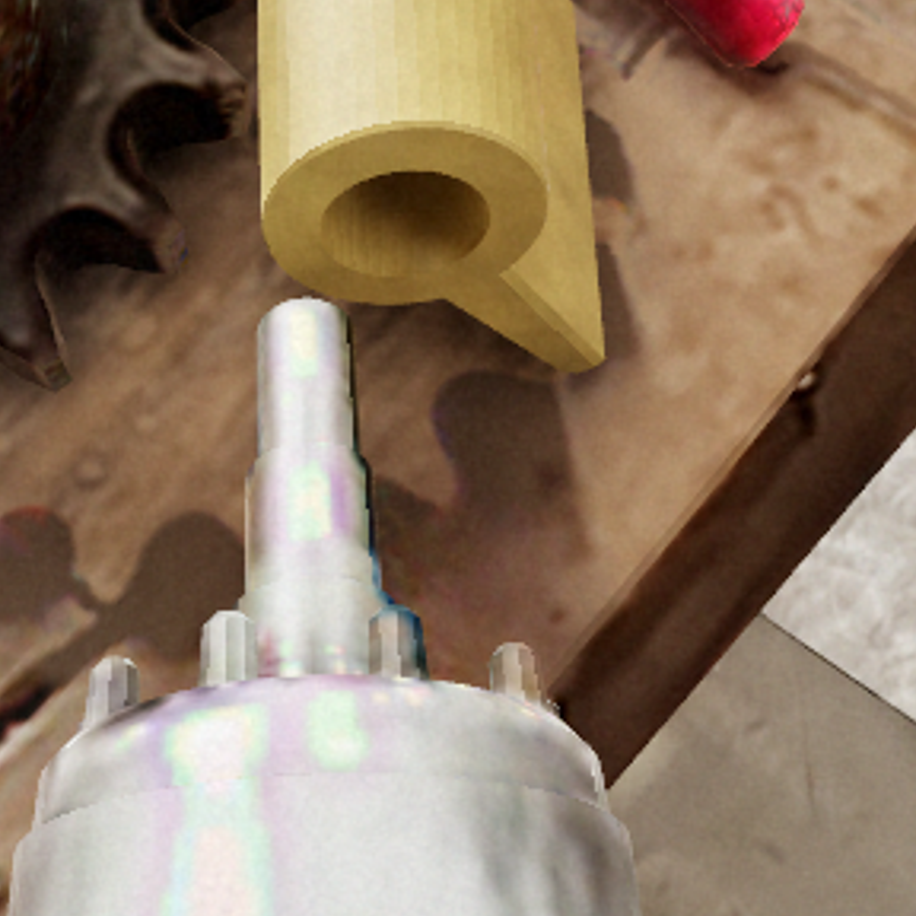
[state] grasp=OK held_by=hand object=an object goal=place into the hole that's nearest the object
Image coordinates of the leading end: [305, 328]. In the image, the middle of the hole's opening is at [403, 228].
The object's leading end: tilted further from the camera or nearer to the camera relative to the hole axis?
Further

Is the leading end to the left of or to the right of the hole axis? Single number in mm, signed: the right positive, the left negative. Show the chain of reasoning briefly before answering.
Leading end at [305, 328], hole at [403, 228]
Gap along the axis ≈ 9.8 mm
Pushed straight in, it lands at [303, 253]
Its miss has a component of 101.2 px to the left
Scale that way ≈ 8.61 px/mm
Offset = 101.2 / 8.61 = 11.8 mm
Answer: -11.8

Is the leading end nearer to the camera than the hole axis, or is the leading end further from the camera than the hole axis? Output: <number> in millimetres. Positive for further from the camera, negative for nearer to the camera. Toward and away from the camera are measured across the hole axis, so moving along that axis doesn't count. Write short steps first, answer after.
Leading end at [305, 328], hole at [403, 228]
Gap along the axis ≈ 9.8 mm
Pushed straight in, it lands at [303, 253]
Its miss has a component of 19.3 px further from the camera
Scale that way ≈ 5.2 px/mm
Offset = 19.3 / 5.2 = 3.7 mm
Answer: +3.7

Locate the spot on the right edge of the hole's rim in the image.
[490, 222]

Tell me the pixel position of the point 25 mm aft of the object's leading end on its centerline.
[311, 510]

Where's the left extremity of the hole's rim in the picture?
[318, 233]

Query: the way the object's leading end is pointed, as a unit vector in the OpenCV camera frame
[-0.03, -0.91, 0.42]

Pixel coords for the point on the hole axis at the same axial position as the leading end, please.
[407, 305]

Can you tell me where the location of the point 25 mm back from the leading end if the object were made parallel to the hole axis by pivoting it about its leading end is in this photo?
[310, 533]

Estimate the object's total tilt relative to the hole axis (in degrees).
13
